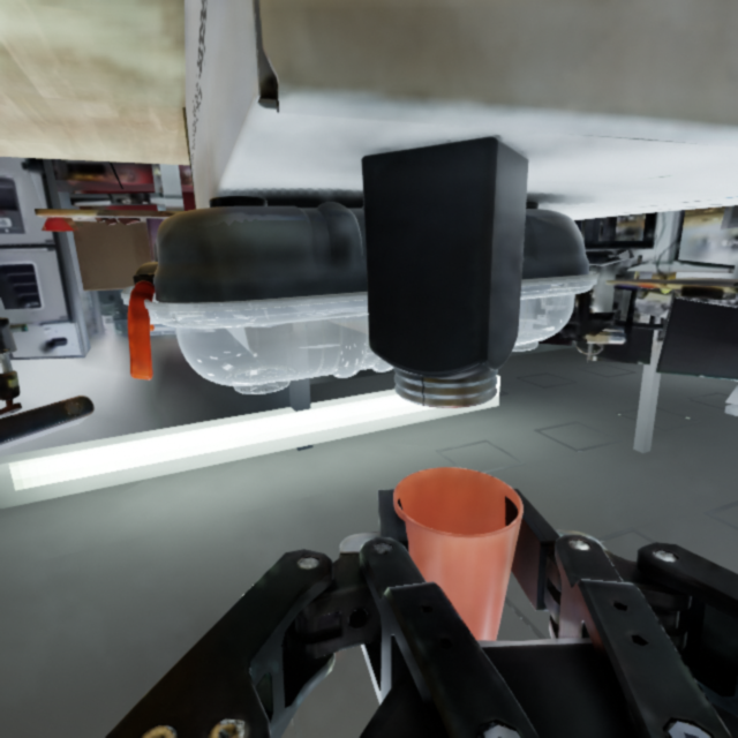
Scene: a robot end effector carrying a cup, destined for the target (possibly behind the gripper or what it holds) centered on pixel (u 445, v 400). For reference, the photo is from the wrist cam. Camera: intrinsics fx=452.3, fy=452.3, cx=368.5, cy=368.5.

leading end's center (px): (456, 495)
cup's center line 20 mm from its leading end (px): (454, 550)
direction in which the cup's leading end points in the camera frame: [-0.01, -0.97, -0.25]
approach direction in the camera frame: [-0.03, -0.97, -0.25]
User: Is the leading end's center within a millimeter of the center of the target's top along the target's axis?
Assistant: no
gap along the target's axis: 3.1 cm
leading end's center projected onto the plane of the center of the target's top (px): (459, 402)
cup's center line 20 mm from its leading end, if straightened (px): (455, 550)
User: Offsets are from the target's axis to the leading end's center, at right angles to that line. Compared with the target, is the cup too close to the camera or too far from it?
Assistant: Too close
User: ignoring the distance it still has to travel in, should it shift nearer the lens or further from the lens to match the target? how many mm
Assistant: further from the lens, 2 mm
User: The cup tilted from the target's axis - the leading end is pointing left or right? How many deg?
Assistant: 1° right
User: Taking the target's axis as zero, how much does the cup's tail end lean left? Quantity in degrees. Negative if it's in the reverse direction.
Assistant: 1
